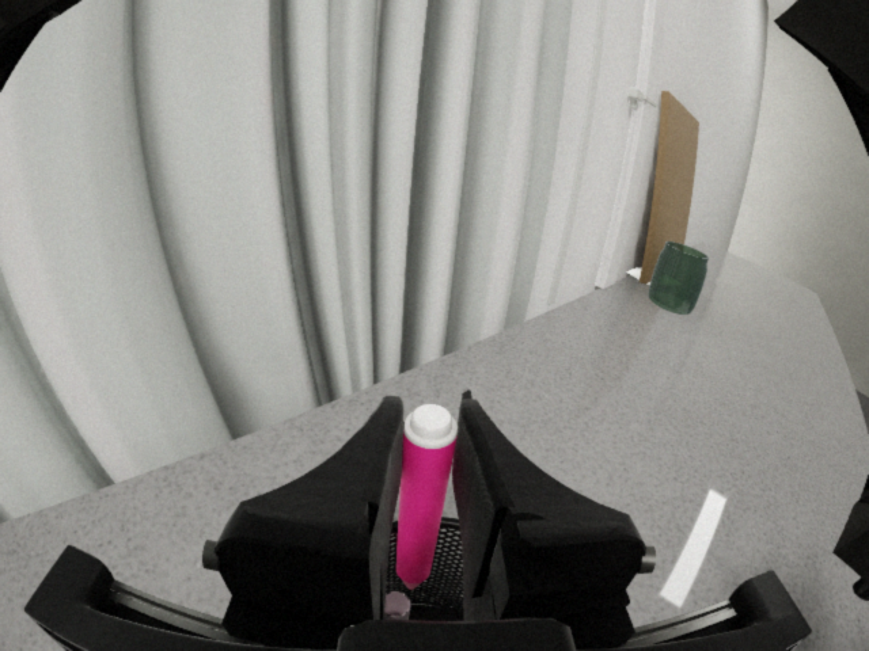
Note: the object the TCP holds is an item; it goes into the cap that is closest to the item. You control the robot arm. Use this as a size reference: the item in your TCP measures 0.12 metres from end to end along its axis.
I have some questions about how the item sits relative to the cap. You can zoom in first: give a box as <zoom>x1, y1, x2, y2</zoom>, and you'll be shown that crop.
<zoom>350, 511, 490, 651</zoom>
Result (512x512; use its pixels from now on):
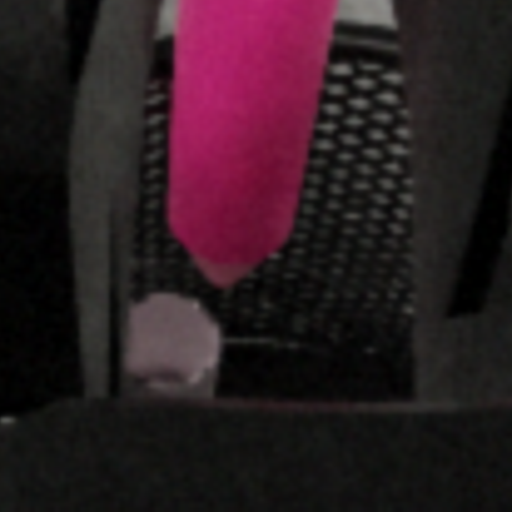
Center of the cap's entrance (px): (165, 340)
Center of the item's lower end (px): (222, 278)
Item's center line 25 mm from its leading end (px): (231, 204)
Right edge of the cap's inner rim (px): (215, 346)
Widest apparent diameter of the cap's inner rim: 100 px
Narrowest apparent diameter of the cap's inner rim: 85 px
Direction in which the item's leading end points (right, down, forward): [-0.09, 0.87, 0.48]
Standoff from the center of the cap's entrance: 17.6 mm
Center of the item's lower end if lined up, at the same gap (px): (168, 297)
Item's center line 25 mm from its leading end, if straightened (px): (234, 203)
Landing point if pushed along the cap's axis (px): (215, 322)
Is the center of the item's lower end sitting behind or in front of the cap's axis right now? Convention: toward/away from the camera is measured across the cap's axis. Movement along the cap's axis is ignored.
Behind
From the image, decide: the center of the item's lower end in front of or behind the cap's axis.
Behind
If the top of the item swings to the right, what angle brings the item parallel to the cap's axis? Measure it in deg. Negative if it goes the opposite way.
1
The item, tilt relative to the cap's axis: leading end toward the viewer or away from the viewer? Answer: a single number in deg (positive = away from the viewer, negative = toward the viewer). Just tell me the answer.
0
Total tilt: 1°
